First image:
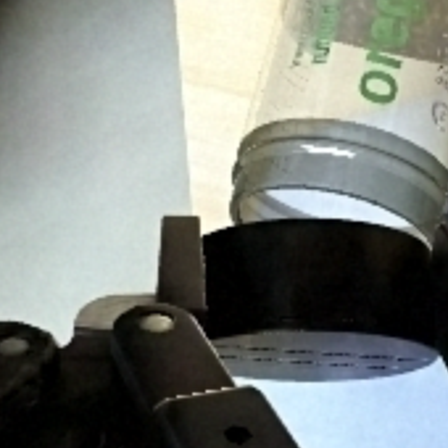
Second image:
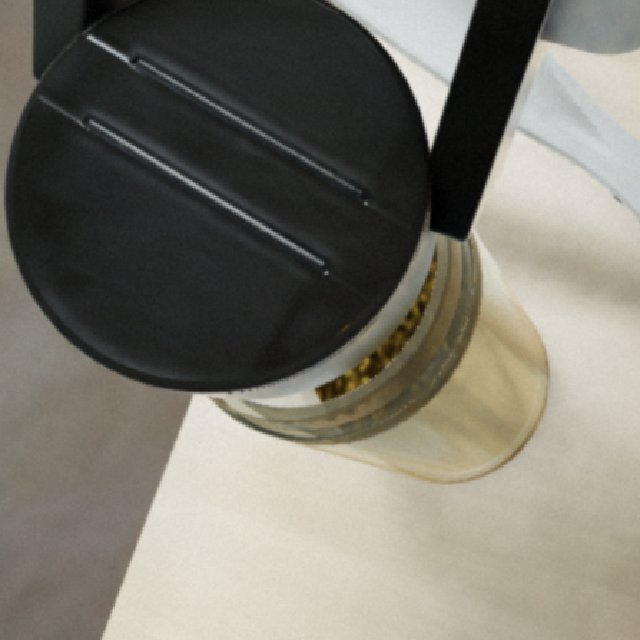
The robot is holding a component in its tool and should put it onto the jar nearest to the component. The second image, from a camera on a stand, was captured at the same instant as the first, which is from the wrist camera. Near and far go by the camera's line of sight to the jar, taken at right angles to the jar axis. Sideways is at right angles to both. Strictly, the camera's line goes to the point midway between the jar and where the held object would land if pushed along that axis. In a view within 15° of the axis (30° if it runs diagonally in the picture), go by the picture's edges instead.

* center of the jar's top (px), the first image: (331, 236)
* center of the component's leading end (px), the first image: (303, 259)
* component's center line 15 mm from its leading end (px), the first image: (306, 335)
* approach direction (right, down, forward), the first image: [0.27, -0.82, 0.50]
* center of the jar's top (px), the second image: (296, 263)
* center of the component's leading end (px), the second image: (254, 214)
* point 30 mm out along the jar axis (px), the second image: (190, 181)
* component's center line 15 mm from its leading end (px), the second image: (225, 185)
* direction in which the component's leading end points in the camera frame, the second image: [0.03, 0.18, 0.98]
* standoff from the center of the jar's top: 7.6 mm
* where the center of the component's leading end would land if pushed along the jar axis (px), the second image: (278, 232)
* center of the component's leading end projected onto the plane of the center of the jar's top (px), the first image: (311, 224)
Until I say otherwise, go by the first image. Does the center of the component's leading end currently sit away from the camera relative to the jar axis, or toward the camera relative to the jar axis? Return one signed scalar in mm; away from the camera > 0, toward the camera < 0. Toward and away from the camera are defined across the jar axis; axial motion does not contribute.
-3.6
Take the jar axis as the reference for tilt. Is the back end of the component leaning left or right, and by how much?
Right, 14°
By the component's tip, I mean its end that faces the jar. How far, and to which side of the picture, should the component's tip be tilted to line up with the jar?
14° to the right
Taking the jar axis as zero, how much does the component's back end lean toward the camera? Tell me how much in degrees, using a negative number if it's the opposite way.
-4
